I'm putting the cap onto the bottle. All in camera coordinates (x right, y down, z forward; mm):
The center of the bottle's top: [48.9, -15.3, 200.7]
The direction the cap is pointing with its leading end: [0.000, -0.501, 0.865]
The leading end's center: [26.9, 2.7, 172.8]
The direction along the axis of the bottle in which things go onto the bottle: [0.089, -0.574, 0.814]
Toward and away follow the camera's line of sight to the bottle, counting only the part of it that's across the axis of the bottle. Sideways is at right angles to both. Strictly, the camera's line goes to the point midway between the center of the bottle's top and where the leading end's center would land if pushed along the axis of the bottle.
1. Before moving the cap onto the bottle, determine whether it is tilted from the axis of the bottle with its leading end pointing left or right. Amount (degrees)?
Left, 6.1°

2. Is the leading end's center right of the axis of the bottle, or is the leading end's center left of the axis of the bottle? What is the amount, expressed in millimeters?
Left, 18 mm

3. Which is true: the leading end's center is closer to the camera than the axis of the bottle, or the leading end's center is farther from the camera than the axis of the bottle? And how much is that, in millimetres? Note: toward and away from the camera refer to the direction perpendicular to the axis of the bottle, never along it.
Closer, 6 mm

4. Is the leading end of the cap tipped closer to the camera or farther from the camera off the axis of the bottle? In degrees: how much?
Farther, 3.8°
